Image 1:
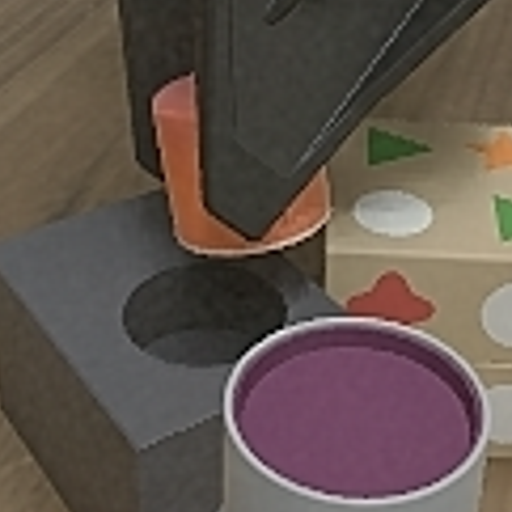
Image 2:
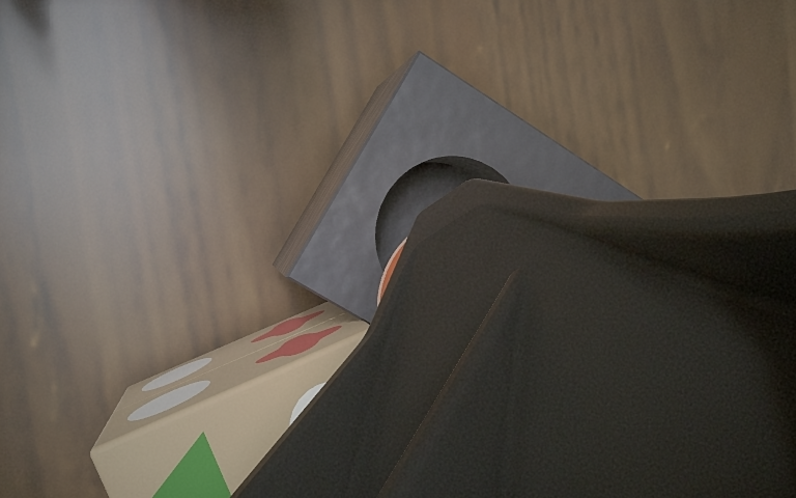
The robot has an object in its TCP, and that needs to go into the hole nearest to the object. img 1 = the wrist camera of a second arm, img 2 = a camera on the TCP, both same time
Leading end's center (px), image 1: [253, 220]
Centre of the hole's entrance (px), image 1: [205, 311]
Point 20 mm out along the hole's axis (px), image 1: [204, 217]
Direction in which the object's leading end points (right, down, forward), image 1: [0.14, 0.94, 0.32]
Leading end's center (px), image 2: [453, 299]
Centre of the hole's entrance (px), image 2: [453, 235]
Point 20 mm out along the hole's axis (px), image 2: [489, 238]
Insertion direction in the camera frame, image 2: [-0.21, -0.04, 0.98]
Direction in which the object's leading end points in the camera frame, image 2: [-0.44, -0.12, 0.89]
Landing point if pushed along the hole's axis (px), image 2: [430, 292]
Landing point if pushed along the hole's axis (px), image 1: [252, 286]
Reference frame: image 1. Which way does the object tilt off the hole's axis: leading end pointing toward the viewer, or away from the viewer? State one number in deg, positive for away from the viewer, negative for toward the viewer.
-11
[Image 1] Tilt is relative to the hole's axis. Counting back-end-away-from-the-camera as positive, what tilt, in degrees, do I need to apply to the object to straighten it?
-11 degrees
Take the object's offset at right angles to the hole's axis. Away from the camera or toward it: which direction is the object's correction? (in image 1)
Toward the camera.
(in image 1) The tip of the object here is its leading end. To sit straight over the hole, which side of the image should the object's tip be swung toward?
Left
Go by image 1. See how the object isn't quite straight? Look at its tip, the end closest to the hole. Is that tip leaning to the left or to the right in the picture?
Right
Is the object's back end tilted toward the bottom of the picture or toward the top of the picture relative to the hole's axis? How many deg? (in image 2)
Down, 2°
